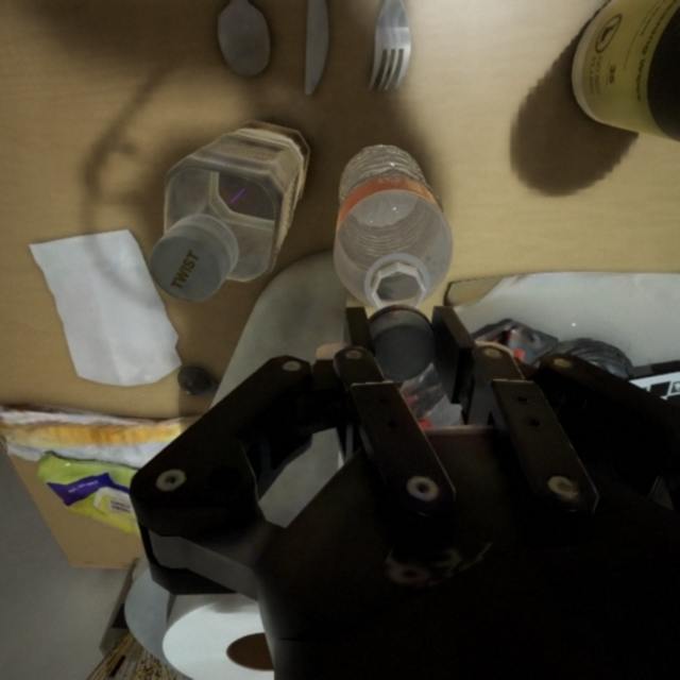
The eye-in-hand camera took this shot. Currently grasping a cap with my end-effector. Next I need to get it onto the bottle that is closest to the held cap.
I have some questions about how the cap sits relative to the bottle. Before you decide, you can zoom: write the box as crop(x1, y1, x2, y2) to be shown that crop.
crop(310, 230, 490, 410)
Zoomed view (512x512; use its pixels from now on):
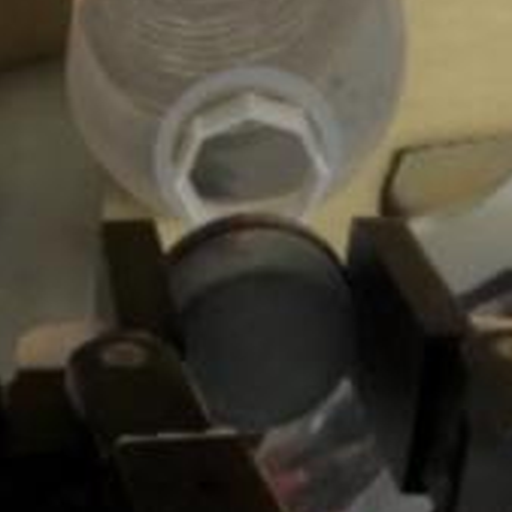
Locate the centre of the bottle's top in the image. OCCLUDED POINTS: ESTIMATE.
[251, 181]
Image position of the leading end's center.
[246, 312]
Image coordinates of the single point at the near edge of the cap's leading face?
[228, 215]
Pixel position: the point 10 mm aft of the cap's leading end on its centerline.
[258, 346]
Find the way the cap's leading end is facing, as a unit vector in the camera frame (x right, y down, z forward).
[-0.05, -0.46, 0.88]
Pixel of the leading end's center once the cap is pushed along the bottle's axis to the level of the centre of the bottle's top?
[229, 197]
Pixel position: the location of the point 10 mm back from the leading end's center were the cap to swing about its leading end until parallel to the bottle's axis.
[251, 352]
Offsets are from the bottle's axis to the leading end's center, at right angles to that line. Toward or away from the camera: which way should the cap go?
Toward the camera
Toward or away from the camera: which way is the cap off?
Away from the camera
